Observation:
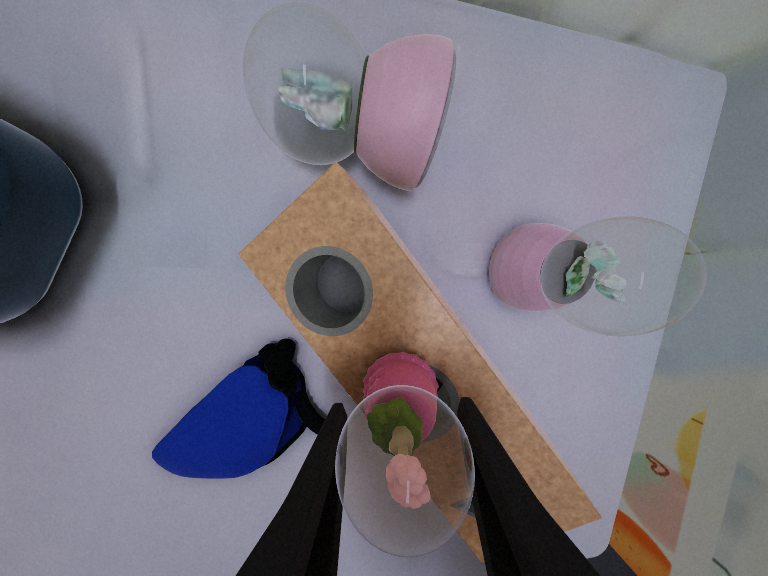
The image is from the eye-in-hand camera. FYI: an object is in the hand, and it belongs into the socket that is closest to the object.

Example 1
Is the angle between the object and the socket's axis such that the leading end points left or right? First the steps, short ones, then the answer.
Leading end at [400, 385]
50 mm back along its center line: [404, 476]
If it were straight, that would be at [386, 476]
The difference has a component of 17.4 px right
At about 3.27 px/mm, that's 17.4 / 3.27 = 5.3 mm
Its rear end leans asin(5.3 / 50) = 6° that way, so its leading end points left
=> left

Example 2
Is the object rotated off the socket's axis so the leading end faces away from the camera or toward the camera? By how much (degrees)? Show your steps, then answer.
Leading end at [400, 385]
50 mm back along its center line: [404, 476]
If it were straight, that would be at [386, 476]
The difference has a component of 2.5 px toward the camera
At about 2.71 px/mm, that's 2.5 / 2.71 = 0.9 mm
Its rear end leans asin(0.9 / 50) = 1° that way, so its leading end points away from the camera
=> away, 1 deg

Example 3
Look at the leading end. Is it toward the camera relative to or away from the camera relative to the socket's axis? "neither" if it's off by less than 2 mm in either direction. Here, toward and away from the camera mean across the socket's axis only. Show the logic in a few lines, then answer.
Leading end at [400, 385], socket at [413, 403]
Gap along the axis ≈ 4.1 mm
Pushed straight in, it lands at [401, 380]
Its miss has a component of 20.1 px toward the camera
Scale that way ≈ 1.7 px/mm
Offset = 20.1 / 1.7 = 11.8 mm
=> toward

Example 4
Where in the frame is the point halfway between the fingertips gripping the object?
[400, 407]

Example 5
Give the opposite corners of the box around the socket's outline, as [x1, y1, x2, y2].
[377, 369, 450, 435]

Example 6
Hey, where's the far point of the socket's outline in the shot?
[410, 434]

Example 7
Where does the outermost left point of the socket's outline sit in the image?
[377, 397]

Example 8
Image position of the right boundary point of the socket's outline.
[450, 408]
